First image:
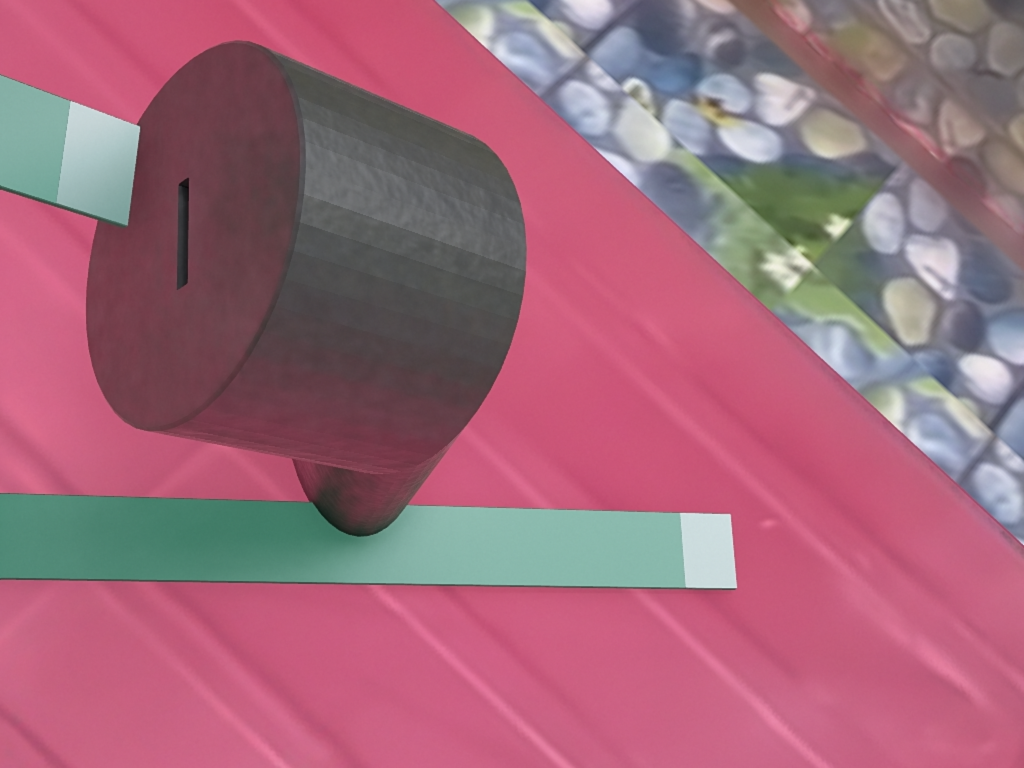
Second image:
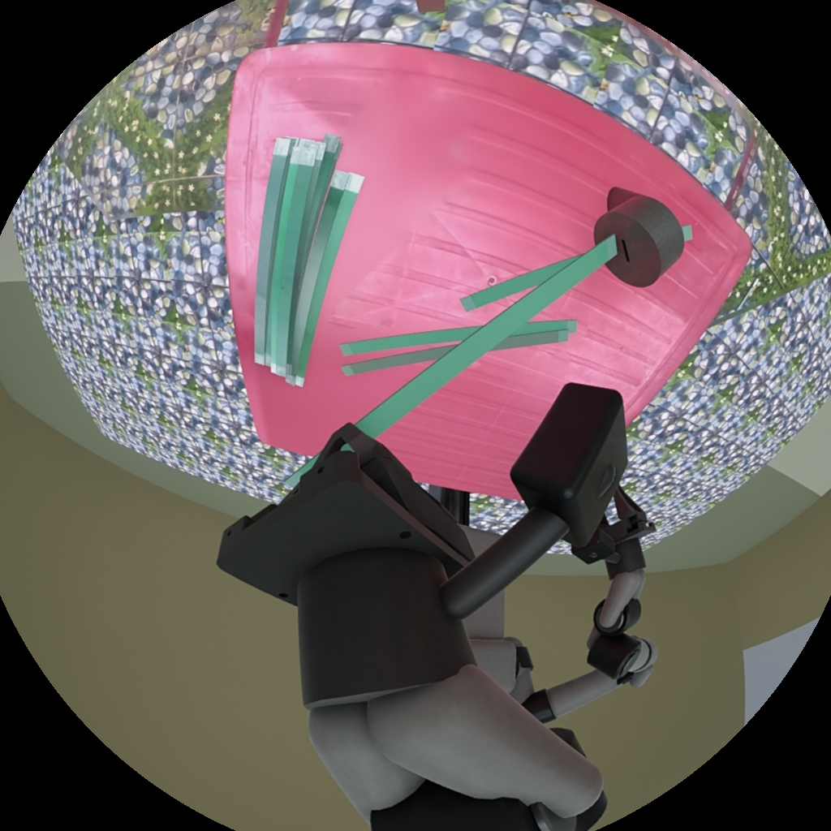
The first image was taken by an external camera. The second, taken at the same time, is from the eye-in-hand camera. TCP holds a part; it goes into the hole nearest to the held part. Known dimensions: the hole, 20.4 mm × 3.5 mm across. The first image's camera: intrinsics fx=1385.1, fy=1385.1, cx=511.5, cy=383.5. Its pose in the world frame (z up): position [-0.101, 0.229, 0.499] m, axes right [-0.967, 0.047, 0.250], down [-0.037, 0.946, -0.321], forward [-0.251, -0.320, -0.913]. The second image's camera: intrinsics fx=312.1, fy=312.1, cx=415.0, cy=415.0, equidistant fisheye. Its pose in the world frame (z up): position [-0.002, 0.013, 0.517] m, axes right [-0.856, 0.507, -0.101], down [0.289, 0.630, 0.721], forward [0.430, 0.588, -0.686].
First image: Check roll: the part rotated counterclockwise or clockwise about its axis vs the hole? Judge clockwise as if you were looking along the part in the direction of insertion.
clockwise
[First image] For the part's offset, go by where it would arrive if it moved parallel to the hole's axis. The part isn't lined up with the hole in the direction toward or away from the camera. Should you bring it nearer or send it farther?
Nearer
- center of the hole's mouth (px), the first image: [183, 232]
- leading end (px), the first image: [131, 176]
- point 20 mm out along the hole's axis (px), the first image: [74, 200]
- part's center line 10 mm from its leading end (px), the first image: [78, 158]
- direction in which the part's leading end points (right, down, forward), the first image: [0.71, 0.20, 0.68]
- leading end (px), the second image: [615, 244]
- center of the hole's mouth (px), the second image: [625, 251]
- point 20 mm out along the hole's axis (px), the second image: [613, 260]
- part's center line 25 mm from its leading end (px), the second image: [598, 256]
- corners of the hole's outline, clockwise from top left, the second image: [621, 239], [624, 239], [630, 262], [626, 261]
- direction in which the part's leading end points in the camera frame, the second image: [0.79, -0.61, -0.01]
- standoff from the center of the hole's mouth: 8.4 mm
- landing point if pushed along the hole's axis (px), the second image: [620, 240]
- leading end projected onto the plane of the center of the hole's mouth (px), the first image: [175, 190]
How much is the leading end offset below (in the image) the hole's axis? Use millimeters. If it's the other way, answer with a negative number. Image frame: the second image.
-9.4
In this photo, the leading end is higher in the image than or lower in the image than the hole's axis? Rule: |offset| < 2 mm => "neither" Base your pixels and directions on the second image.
higher
